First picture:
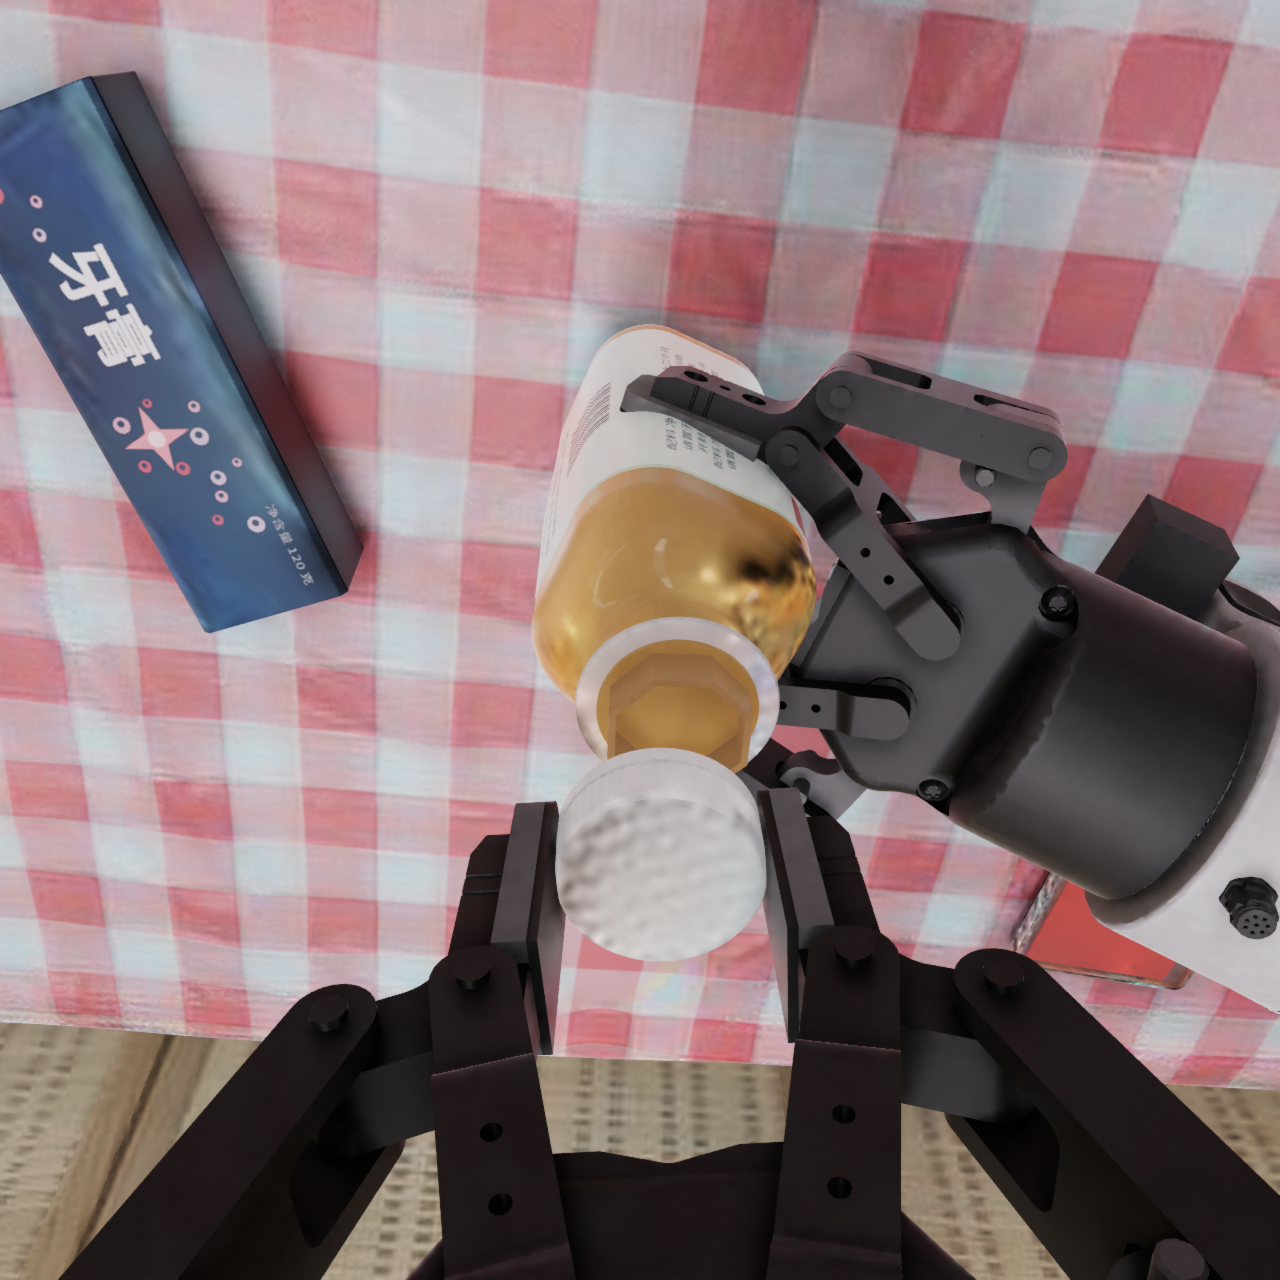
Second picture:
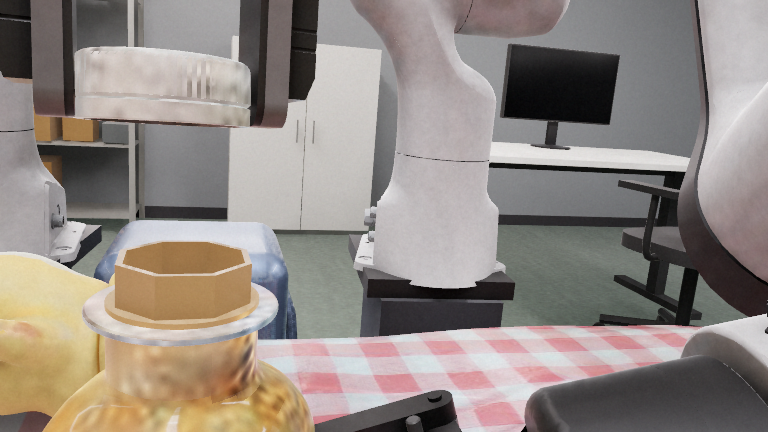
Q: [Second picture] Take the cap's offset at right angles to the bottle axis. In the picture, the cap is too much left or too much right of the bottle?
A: Too much left

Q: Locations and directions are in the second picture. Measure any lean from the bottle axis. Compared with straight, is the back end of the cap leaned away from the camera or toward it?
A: Away from the camera
